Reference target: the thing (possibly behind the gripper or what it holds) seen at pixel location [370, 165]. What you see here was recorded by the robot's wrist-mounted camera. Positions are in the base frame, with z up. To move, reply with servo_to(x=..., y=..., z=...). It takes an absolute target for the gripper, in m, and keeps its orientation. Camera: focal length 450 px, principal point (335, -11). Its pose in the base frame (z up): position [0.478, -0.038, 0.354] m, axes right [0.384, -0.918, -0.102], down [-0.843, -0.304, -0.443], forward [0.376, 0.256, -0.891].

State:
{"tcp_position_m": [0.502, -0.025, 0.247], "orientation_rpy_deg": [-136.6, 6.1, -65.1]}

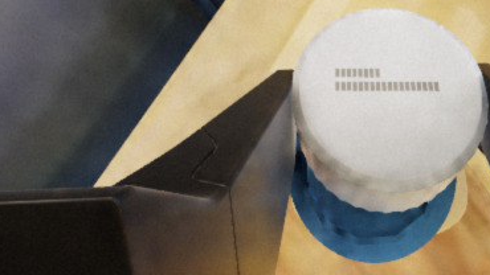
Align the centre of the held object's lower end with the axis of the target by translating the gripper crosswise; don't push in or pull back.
servo_to(x=0.492, y=-0.026, z=0.247)
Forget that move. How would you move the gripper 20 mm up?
servo_to(x=0.502, y=-0.025, z=0.267)
